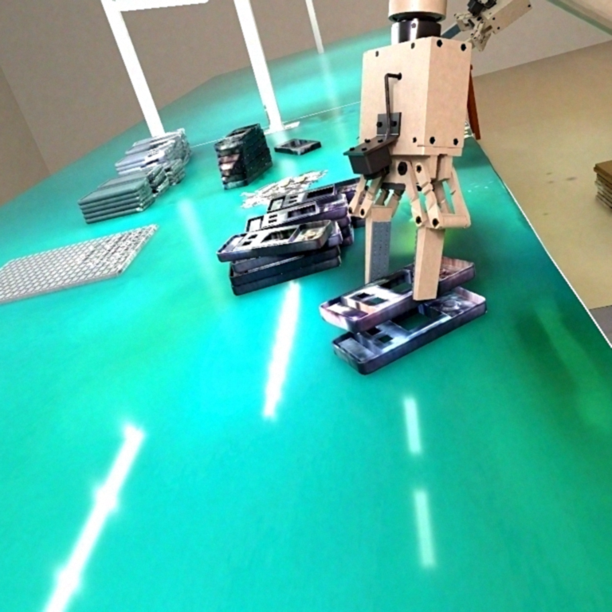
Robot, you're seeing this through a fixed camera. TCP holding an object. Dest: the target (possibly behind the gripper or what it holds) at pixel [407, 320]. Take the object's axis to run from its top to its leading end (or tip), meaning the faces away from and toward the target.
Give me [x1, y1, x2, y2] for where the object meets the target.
[260, 210, 540, 490]
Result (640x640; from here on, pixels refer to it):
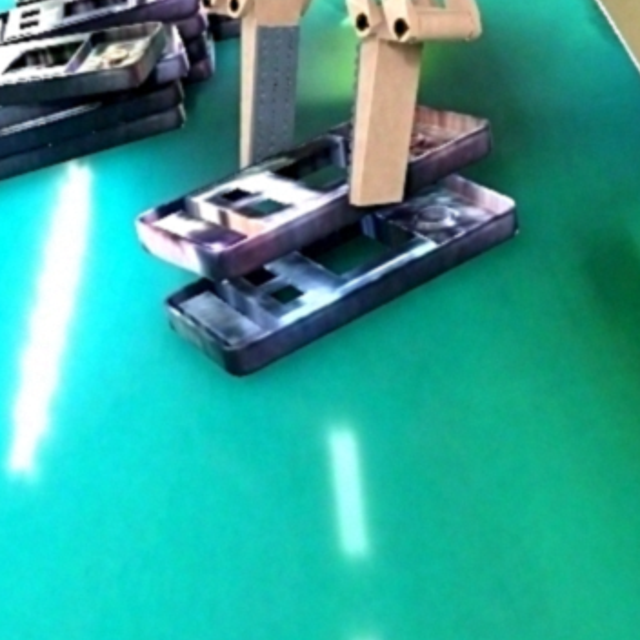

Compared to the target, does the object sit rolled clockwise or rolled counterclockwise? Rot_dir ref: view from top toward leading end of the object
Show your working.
Across its leading end, its midline runs from (177, 267) to (447, 139)
Matched to the target, that would run from (166, 261) to (461, 142)
So it's rolled about 7° counterclockwise
Final answer: Counterclockwise

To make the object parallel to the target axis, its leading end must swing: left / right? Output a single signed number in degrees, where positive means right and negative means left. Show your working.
Leading end at (319, 199)
10 mm back along its center line: (315, 174)
If it were straight, that would be at (314, 176)
The difference has a component of 1.1 px right
At about 2.77 px/mm, that's 1.1 / 2.77 = 0.4 mm
Its top leans asin(0.4 / 10) = 2° that way, so its leading end points left
Final answer: 2

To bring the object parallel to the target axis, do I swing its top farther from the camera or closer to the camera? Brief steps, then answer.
Leading end at (319, 199)
10 mm back along its center line: (315, 174)
If it were straight, that would be at (314, 176)
The difference has a component of 0.9 px farther from the camera
At about 1.19 px/mm, that's 0.9 / 1.19 = 0.8 mm
Its top leans asin(0.8 / 10) = 5° that way, so its leading end points closer to the camera
Final answer: Closer

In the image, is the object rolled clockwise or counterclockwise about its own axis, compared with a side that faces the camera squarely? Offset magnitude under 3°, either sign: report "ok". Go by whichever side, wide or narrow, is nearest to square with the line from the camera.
Counterclockwise
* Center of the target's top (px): (337, 251)
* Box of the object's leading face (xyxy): [135, 128, 501, 287]
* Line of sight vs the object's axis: 68°
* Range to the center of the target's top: 53.7 cm
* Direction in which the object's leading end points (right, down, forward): [0.22, 0.91, 0.36]

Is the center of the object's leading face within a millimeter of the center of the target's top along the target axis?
No
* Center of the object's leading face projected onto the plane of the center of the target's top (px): (331, 254)
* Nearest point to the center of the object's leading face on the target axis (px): (325, 196)
